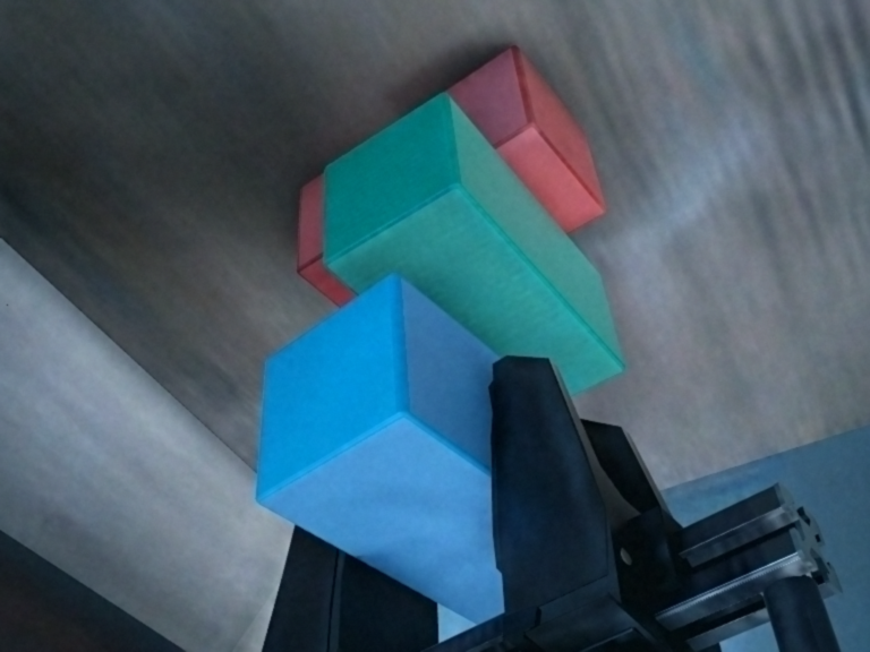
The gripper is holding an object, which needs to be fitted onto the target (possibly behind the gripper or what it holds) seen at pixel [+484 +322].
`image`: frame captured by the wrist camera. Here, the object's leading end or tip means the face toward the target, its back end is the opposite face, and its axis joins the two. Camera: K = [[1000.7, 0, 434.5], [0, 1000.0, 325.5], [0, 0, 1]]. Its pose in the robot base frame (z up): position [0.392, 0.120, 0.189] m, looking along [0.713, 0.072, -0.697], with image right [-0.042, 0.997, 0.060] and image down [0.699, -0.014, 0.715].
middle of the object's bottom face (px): (450, 406)
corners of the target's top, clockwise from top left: (318, 264), (458, 180), (630, 372), (504, 432)
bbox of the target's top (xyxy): [318, 180, 630, 432]
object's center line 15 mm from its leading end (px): (457, 477)
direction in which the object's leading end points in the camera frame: [-0.06, -0.71, 0.71]
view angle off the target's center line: 46°
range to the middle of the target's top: 18.8 cm
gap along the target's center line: 21.7 mm
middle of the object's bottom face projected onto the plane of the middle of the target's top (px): (442, 316)
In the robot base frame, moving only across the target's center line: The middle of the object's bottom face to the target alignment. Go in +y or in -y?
+y
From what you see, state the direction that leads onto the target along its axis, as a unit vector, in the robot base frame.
[0.00, 0.00, -1.00]
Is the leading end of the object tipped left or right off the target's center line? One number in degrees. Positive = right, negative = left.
0
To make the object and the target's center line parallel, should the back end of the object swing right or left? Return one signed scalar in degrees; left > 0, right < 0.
0
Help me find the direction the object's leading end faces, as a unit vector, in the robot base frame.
[0.01, 0.00, -1.00]
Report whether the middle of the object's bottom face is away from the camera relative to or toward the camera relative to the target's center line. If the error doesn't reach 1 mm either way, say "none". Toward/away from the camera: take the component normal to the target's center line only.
toward
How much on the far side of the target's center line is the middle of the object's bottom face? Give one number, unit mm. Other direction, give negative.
-2.9
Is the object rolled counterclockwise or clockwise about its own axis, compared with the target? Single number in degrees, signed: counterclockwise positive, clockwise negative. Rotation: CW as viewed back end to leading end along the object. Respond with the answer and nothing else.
5
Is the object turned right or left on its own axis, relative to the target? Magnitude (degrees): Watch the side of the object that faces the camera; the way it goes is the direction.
left, 5°
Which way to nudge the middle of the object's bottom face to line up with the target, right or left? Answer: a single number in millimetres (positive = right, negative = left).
7.7
